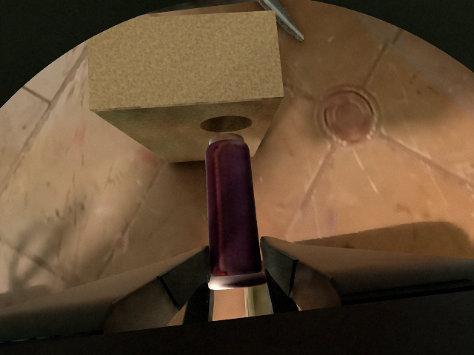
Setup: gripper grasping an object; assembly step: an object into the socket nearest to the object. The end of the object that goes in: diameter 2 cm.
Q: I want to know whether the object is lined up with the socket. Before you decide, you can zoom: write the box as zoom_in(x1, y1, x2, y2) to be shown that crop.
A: zoom_in(80, 60, 370, 350)
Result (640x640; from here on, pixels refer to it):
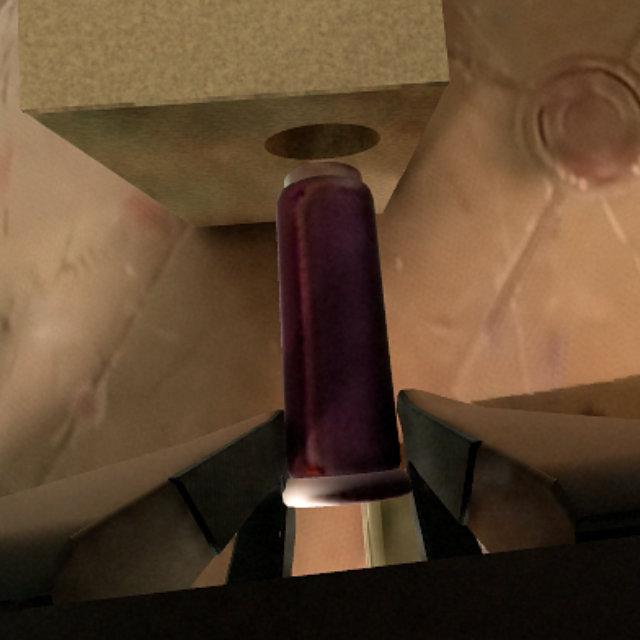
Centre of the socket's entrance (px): (322, 143)
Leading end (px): (323, 178)
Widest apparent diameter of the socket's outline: 117 px
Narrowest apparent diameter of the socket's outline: 35 px
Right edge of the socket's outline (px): (380, 139)
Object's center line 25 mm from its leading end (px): (331, 295)
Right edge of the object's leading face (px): (362, 176)
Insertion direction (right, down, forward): [-0.08, -0.99, 0.10]
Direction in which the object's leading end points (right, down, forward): [-0.08, -0.95, 0.31]
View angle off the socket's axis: 72°
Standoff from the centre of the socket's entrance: 7.7 mm
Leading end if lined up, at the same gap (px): (325, 179)
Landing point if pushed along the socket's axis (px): (320, 142)
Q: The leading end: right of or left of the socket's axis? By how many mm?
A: 0.5 mm left
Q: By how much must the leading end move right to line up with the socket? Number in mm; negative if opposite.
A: 0.5
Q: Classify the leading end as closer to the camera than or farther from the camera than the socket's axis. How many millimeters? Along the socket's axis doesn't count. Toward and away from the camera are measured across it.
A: 0.4 mm closer
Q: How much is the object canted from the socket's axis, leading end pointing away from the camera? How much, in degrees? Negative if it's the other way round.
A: 12
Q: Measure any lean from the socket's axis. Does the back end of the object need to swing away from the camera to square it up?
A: Yes
